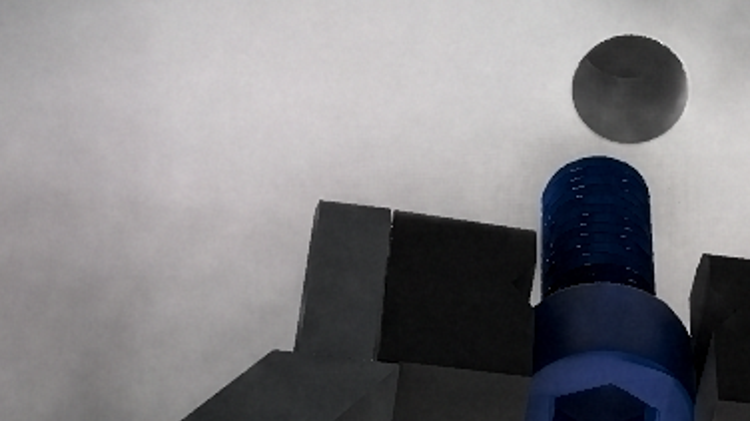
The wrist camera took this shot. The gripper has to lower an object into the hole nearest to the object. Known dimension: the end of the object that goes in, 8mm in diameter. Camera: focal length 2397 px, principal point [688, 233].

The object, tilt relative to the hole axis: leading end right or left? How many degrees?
left, 1°
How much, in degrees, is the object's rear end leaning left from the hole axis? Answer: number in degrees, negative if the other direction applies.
-1
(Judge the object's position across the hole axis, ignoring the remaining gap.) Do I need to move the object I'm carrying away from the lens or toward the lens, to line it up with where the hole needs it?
I need to move it toward the lens.
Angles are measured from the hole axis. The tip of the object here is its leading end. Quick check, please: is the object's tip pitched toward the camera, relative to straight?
Yes
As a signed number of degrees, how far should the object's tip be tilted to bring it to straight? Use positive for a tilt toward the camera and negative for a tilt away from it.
-8°
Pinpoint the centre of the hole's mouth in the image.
[630, 90]
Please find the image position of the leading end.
[595, 197]
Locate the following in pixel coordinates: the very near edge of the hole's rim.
[630, 35]
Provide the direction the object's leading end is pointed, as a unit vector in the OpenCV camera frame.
[-0.05, -0.54, 0.84]
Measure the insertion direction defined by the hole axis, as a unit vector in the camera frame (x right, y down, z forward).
[-0.03, -0.43, 0.90]
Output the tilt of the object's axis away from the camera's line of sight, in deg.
32°
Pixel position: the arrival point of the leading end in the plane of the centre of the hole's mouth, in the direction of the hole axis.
[596, 137]
